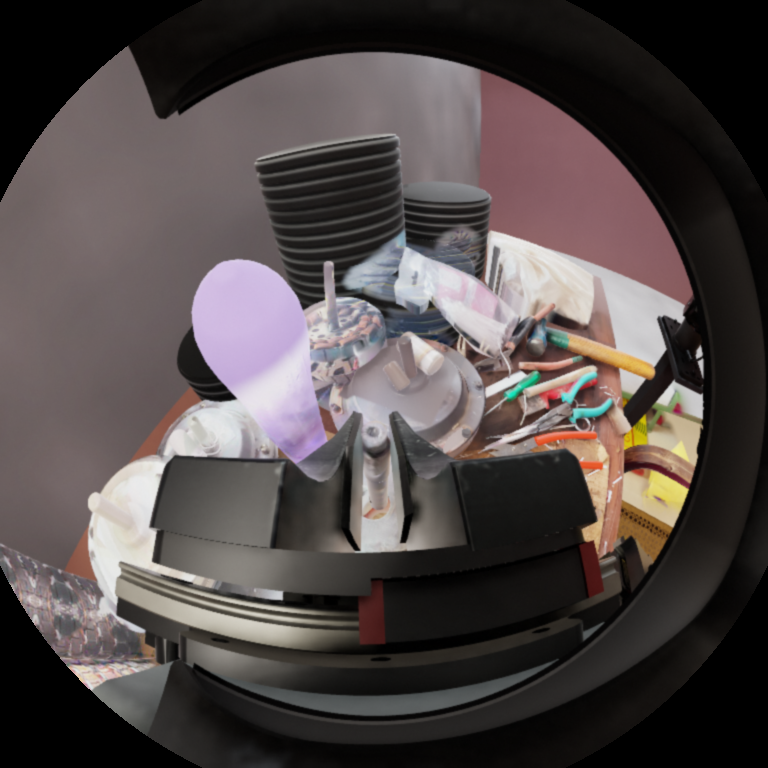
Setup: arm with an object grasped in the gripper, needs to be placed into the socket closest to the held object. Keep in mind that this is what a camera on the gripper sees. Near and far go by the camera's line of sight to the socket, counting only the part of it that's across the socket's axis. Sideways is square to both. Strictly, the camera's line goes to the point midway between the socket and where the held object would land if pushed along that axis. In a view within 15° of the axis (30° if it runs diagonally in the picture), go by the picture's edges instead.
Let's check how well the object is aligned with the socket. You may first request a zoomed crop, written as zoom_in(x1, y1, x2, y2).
zoom_in(320, 460, 420, 560)
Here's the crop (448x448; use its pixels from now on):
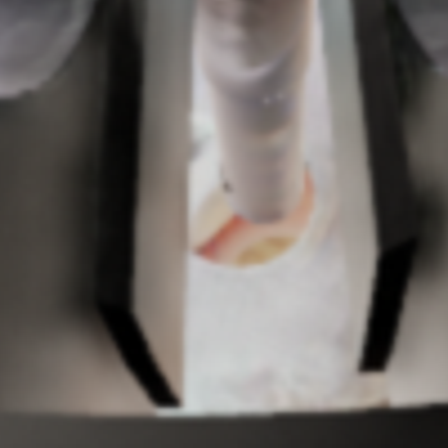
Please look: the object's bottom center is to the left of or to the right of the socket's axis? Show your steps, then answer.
Bottom at (264, 188), socket at (240, 196)
Gap along the axis ≈ 3.5 mm
Pushed straight in, it lands at (265, 193)
Its miss has a component of 24.7 px right
Scale that way ≈ 5.47 px/mm
Offset = 24.7 / 5.47 = 4.5 mm
Answer: Right
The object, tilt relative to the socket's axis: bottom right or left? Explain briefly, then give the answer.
Bottom at (264, 188)
50 mm back along its center line: (257, 96)
If it were straight, that would be at (230, 96)
The difference has a component of 25.0 px right
At about 6.84 px/mm, that's 25.0 / 6.84 = 3.7 mm
Its top leans asin(3.7 / 50) = 4° that way, so its bottom points left
Answer: Left
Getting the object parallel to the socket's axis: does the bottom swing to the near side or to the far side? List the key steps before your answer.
Bottom at (264, 188)
50 mm back along its center line: (257, 96)
If it were straight, that would be at (230, 96)
The difference has a component of 9.7 px to the near side
At about 6.32 px/mm, that's 9.7 / 6.32 = 1.5 mm
Its top leans asin(1.5 / 50) = 2° that way, so its bottom points to the far side
Answer: Near side
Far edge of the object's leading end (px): (250, 154)
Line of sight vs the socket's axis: 17°
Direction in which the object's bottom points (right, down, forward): [0.00, 0.63, 0.78]
